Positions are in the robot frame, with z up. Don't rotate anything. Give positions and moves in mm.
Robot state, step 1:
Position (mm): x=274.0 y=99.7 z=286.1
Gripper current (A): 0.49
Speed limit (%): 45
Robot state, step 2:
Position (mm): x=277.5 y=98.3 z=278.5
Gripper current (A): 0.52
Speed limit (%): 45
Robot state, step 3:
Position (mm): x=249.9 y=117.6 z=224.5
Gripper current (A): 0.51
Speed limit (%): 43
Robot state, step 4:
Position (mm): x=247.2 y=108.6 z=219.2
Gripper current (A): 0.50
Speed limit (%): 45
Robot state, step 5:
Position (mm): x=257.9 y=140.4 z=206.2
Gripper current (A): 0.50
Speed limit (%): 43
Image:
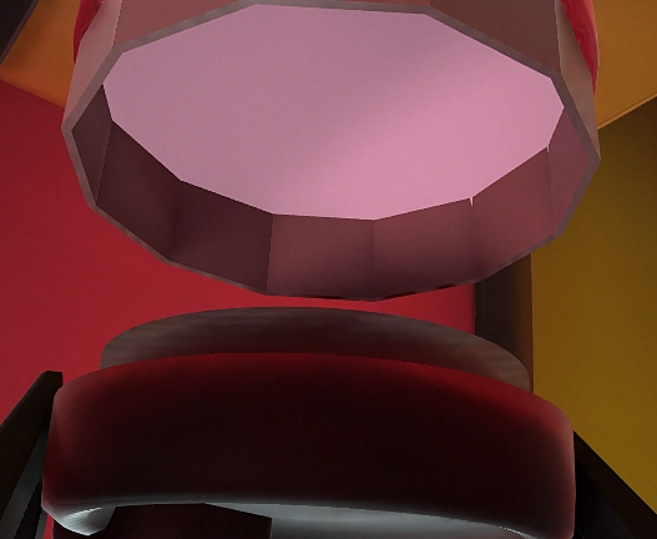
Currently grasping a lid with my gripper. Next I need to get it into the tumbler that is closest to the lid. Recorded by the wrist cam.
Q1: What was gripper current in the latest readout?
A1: 0.50 A
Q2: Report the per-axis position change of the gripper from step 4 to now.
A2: x=10.7 y=31.8 z=-13.0
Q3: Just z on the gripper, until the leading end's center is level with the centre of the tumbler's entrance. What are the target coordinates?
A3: x=257.9 y=140.4 z=188.8
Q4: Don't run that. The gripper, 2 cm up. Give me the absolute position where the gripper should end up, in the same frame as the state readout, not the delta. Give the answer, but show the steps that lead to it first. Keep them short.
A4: Now at x=257.9 y=140.4 z=206.2
Move by x=0.0 y=0.0 z=20.0
x: 257.9 + 0.0 = 257.9
y: 140.4 + 0.0 = 140.4
z: 206.2 + 20.0 = 226.2
So: x=257.9 y=140.4 z=226.2
